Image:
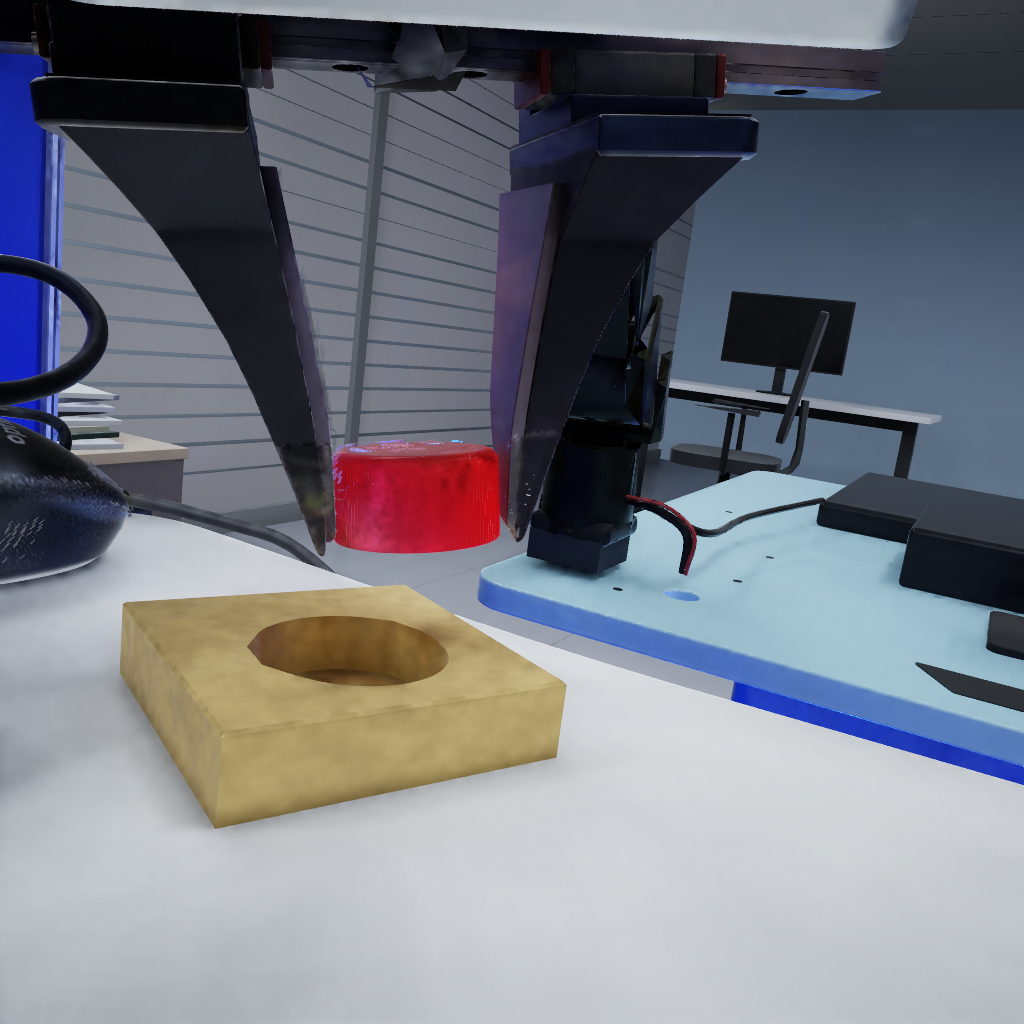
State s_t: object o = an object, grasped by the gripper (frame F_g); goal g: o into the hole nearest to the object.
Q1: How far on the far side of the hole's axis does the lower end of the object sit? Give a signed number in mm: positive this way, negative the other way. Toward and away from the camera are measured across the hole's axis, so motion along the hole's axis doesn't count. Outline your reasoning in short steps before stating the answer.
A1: Lower end at (413, 541), hole at (351, 647)
Gap along the axis ≈ 17.5 mm
Pushed straight in, it lands at (404, 627)
Its miss has a component of 24.2 px farther from the camera
Scale that way ≈ 1.78 px/mm
Offset = 24.2 / 1.78 = 13.6 mm
Final answer: 13.6
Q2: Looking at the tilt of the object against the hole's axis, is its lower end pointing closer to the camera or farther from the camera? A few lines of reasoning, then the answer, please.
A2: If it were straight, the object would be seen about 77° from end-on
It's seen about 79° from end-on
Its upper end leans 79 - 77 = 2° farther from the camera, so its lower end points closer to the camera
Final answer: closer
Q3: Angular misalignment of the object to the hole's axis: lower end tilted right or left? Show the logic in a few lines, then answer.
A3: Lower end at (413, 541)
10 mm back along its center line: (412, 489)
If it were straight, that would be at (419, 490)
The difference has a component of 6.7 px left
At about 5.26 px/mm, that's 6.7 / 5.26 = 1.3 mm
Its upper end leans asin(1.3 / 10) = 7° that way, so its lower end points right
Final answer: right
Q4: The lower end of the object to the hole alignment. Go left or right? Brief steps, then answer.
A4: Lower end at (413, 541), hole at (351, 647)
Gap along the axis ≈ 17.5 mm
Pushed straight in, it lands at (404, 627)
Its miss has a component of 51.2 px right
Scale that way ≈ 5.34 px/mm
Offset = 51.2 / 5.34 = 9.6 mm
Final answer: left
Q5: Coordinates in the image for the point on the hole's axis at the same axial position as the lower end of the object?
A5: (360, 553)
